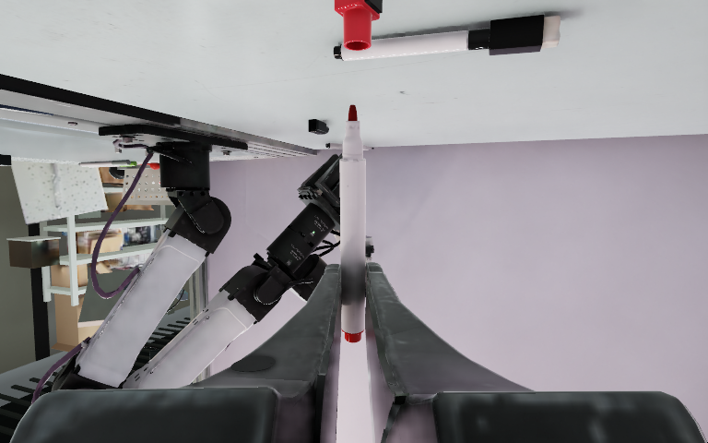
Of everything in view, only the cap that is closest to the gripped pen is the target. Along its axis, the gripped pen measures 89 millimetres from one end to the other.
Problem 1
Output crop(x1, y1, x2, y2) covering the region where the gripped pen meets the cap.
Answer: crop(220, 30, 440, 250)
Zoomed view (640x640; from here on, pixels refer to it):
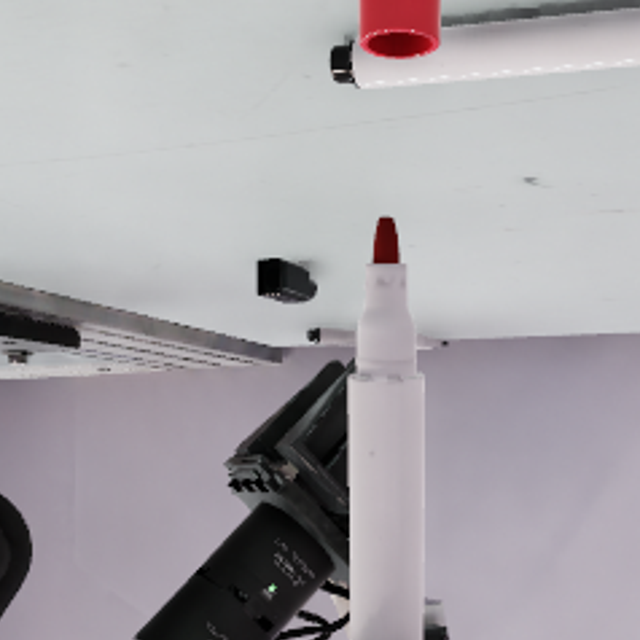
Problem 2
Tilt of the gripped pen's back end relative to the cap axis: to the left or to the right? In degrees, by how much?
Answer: 0°
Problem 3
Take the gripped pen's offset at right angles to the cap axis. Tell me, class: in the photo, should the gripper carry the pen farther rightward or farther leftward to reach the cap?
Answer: It should carry it farther rightward.
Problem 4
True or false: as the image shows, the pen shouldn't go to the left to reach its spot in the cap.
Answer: True
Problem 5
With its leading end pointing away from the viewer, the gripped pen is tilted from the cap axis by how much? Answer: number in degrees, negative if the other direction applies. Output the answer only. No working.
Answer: -12
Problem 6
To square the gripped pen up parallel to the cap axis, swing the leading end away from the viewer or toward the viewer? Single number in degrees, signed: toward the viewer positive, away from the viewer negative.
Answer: -12
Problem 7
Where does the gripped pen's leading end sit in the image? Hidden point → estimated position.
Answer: [386, 216]
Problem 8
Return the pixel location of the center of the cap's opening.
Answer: [399, 44]
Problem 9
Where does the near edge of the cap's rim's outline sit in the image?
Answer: [399, 32]
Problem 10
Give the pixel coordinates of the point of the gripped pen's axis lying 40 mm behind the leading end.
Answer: [387, 551]
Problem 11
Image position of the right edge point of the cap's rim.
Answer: [432, 44]
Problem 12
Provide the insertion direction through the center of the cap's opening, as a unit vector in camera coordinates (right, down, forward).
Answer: [0.00, -1.00, -0.07]
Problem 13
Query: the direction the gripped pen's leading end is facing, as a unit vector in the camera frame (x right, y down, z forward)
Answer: [0.00, -0.96, -0.28]
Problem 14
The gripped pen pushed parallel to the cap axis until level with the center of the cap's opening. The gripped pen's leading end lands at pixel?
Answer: [386, 44]
